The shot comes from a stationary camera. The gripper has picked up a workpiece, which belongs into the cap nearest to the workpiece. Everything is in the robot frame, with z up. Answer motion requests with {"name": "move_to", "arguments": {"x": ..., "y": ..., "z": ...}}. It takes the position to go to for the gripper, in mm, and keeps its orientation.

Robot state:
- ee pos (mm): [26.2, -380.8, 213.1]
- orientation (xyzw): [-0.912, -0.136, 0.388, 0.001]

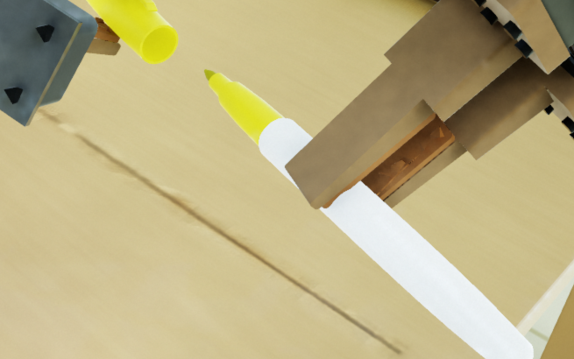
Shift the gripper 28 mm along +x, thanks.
{"name": "move_to", "arguments": {"x": 54.2, "y": -380.8, "z": 213.1}}
